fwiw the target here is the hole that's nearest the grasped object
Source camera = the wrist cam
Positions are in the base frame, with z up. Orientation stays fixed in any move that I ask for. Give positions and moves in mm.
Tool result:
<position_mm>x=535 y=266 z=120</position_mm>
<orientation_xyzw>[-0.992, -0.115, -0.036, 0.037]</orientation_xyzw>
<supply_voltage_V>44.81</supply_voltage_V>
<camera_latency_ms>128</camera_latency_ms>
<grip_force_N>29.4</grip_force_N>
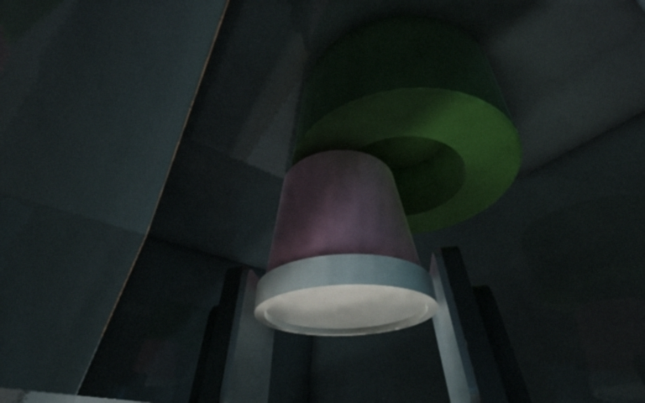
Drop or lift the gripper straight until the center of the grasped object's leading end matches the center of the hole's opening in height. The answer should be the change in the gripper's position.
x=0 y=0 z=-4
